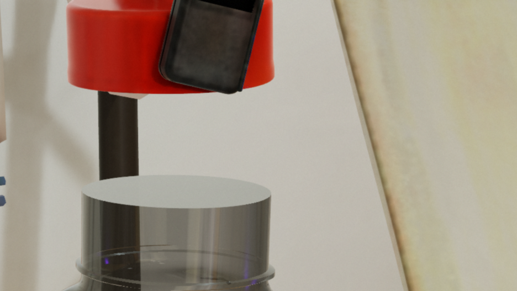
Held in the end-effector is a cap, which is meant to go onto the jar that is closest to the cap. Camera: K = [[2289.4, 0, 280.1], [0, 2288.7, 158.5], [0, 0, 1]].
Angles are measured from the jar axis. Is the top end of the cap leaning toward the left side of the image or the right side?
Left side
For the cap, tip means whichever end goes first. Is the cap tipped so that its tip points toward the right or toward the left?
Its tip points toward the right.
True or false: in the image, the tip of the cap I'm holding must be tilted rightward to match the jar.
False
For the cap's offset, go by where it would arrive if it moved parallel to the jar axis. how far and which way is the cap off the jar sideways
2 mm left
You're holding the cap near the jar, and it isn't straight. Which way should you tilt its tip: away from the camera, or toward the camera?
toward
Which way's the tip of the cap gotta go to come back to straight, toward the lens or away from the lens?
Toward
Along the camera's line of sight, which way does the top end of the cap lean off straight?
Toward the camera
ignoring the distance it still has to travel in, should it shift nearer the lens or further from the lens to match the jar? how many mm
nearer the lens, 12 mm
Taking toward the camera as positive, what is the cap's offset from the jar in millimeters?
-12 mm
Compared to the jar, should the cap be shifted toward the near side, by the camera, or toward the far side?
Toward the near side, 12 mm.
